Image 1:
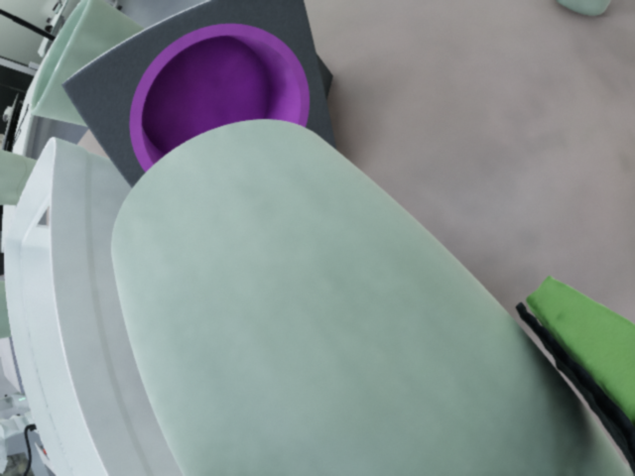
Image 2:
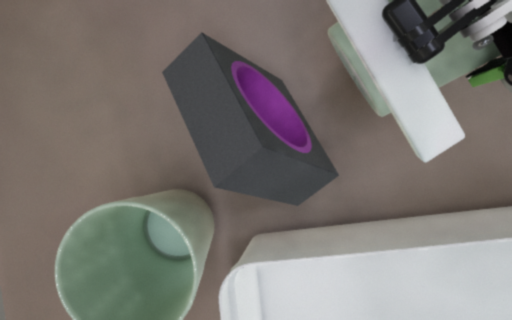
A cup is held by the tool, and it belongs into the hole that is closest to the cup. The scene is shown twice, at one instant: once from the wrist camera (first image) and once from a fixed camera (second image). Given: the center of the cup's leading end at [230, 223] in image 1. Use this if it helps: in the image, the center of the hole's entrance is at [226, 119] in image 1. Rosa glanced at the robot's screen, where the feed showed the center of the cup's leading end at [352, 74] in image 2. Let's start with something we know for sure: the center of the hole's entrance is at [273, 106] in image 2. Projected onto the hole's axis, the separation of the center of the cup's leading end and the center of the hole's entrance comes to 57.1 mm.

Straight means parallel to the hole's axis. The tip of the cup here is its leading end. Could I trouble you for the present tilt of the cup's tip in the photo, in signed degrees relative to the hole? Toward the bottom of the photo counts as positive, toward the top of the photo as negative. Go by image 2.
-7.9°
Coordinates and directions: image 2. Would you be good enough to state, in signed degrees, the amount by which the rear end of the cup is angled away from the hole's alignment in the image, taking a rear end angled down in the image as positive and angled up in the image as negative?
+7.9°
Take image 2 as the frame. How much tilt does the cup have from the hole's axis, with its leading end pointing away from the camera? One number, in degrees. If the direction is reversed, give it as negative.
-11.6
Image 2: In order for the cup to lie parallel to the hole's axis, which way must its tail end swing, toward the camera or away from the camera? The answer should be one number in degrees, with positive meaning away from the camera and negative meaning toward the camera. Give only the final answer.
-11.6
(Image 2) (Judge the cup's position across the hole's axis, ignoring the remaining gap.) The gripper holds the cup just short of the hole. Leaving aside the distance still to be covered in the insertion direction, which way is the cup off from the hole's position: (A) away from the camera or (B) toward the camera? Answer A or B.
B
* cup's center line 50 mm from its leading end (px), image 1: [337, 387]
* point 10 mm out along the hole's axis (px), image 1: [234, 126]
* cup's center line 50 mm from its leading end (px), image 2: [422, 31]
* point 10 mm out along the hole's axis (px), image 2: [283, 97]
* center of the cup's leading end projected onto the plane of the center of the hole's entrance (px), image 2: [287, 128]
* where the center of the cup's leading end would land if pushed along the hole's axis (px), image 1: [187, 148]
